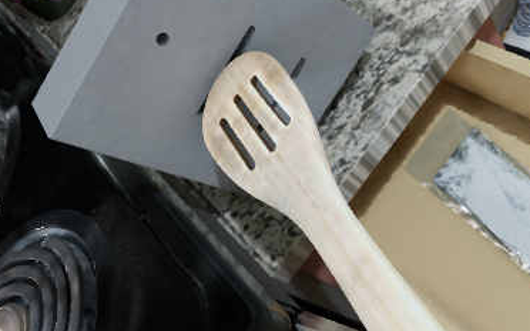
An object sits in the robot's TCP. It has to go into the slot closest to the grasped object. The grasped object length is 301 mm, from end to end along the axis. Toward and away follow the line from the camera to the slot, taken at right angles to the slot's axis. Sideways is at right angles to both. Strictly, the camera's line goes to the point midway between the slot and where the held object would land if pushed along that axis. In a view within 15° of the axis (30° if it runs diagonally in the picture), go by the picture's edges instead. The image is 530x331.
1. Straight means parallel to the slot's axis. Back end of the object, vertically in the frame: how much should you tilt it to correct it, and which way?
8°, up
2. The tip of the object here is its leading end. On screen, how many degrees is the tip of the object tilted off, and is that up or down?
8°, up
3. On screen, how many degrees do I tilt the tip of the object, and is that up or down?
8°, down
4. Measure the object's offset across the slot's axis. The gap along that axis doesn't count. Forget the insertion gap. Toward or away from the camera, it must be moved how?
Away from the camera
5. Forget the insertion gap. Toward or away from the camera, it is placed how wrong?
Too much toward the camera
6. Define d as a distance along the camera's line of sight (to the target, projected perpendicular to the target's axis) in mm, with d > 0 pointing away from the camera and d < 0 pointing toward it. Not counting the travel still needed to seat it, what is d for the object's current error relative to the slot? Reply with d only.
-4
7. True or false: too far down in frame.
True
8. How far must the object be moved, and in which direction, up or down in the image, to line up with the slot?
3 mm up
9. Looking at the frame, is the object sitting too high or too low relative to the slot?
Too low
